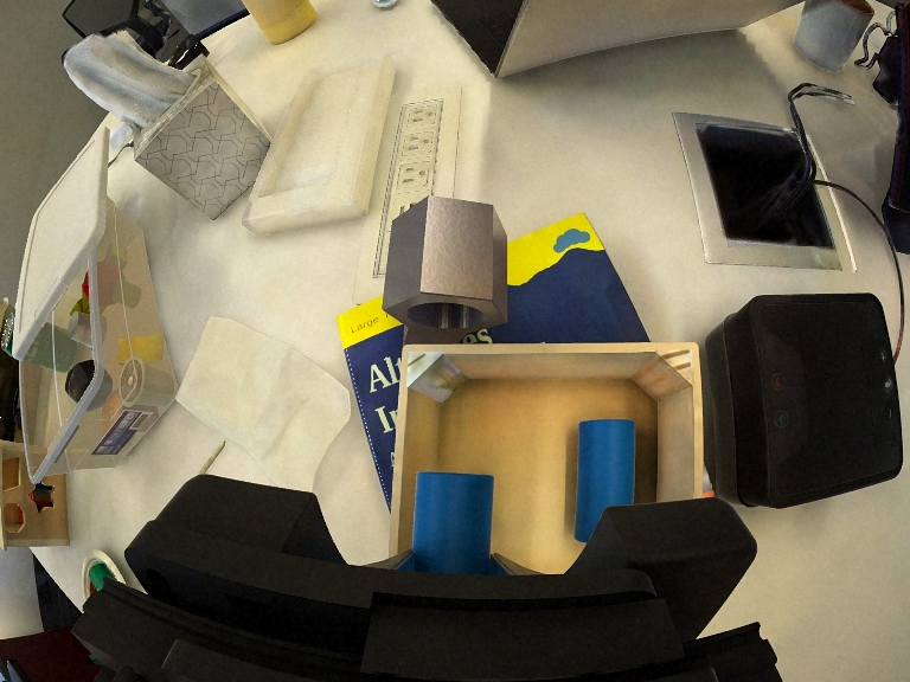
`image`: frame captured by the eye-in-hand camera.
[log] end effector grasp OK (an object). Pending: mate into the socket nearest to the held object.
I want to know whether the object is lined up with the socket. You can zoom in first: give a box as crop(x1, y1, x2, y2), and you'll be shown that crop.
crop(210, 232, 660, 682)
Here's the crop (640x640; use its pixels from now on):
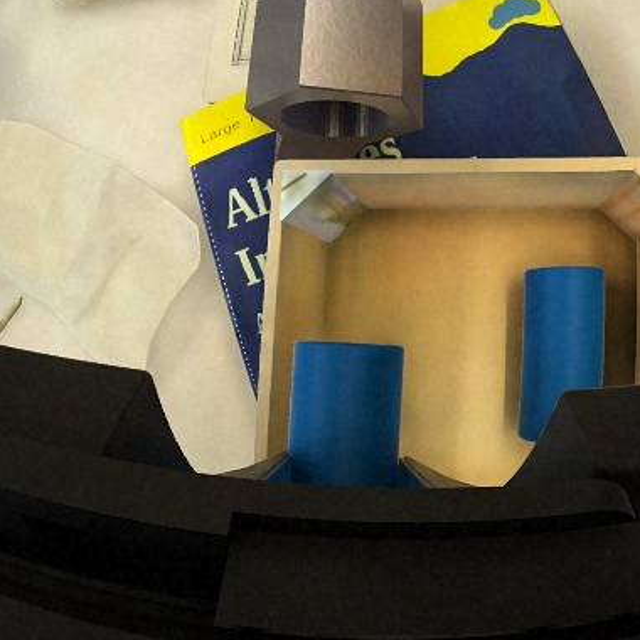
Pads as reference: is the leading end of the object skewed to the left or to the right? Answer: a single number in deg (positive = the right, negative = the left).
0
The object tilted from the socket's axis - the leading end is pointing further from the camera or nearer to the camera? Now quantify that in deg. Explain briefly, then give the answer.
Leading end at (349, 343)
30 mm back along its center line: (343, 452)
If it were straight, that would be at (344, 451)
The difference has a component of 1.8 px nearer to the camera
At about 0.88 px/mm, that's 1.8 / 0.88 = 2.0 mm
Its rear end leans asin(2.0 / 30) = 4° that way, so its leading end points further from the camera
So: further, 4°
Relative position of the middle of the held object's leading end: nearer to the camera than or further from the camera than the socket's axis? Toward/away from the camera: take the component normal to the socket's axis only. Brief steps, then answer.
Leading end at (349, 343), socket at (335, 120)
Gap along the axis ≈ 63.8 mm
Pushed straight in, it lands at (359, 115)
Its miss has a component of 5.7 px nearer to the camera
Scale that way ≈ 1.11 px/mm
Offset = 5.7 / 1.11 = 5.1 mm
So: nearer
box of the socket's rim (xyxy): [279, 99, 392, 137]
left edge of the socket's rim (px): (278, 117)
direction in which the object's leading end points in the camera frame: [0.05, -0.94, 0.33]
